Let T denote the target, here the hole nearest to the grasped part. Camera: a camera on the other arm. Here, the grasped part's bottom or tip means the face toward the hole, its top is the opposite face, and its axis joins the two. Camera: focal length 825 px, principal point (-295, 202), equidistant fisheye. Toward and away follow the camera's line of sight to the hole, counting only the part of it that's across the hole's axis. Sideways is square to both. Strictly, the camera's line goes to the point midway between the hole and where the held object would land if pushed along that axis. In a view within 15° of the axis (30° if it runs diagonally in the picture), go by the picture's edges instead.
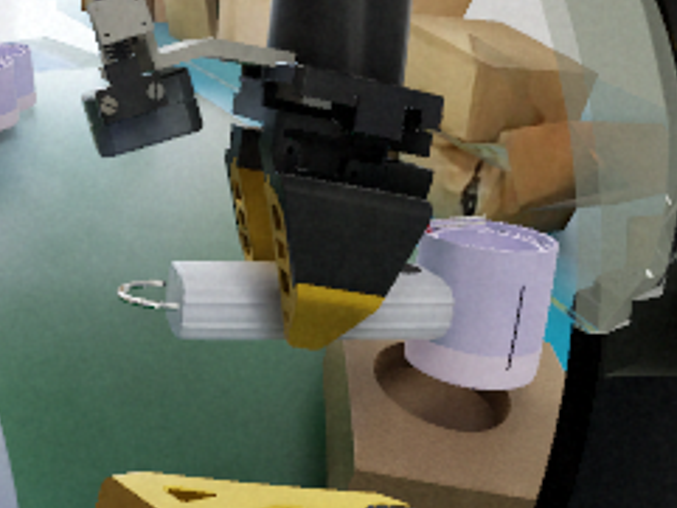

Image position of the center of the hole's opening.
(443, 383)

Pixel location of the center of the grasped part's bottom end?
(469, 363)

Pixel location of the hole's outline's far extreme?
(455, 349)

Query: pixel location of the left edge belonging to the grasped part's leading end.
(404, 350)

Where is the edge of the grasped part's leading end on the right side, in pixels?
(534, 376)

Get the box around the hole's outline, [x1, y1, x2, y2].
[373, 341, 510, 431]

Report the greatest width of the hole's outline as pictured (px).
145

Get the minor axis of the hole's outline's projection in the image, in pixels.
78

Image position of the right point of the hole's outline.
(510, 410)

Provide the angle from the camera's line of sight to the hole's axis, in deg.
62

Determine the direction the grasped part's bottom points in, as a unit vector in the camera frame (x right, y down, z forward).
[0.06, 0.98, 0.17]

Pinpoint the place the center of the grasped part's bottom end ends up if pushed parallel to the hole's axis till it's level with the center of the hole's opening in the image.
(461, 386)

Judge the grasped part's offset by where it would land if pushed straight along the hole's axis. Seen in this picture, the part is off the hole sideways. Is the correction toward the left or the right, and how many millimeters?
Toward the left, 8.7 mm

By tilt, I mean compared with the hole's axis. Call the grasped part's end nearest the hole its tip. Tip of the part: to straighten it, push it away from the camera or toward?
Away

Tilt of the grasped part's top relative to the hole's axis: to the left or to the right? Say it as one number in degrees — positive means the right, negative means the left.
-9

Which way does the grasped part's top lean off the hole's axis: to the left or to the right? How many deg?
9° left
